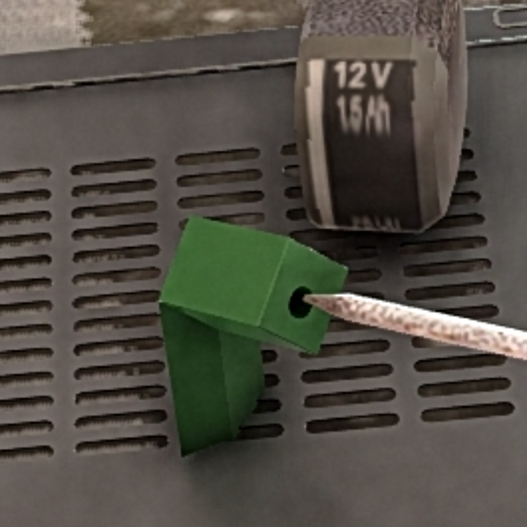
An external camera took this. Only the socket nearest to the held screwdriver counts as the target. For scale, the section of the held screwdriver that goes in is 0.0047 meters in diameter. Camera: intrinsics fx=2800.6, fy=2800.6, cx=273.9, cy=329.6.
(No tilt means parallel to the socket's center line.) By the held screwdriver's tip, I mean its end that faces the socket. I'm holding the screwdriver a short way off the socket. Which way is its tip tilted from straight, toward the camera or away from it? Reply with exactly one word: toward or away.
toward
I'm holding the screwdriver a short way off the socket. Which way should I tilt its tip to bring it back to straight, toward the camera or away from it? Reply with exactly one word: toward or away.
away
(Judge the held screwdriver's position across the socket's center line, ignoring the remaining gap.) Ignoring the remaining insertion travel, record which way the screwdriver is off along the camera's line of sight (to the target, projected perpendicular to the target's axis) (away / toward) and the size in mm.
Toward, 1 mm
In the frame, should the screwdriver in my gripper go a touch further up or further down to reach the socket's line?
down
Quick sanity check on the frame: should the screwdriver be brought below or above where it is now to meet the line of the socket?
Below
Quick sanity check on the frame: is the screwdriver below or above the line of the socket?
Above
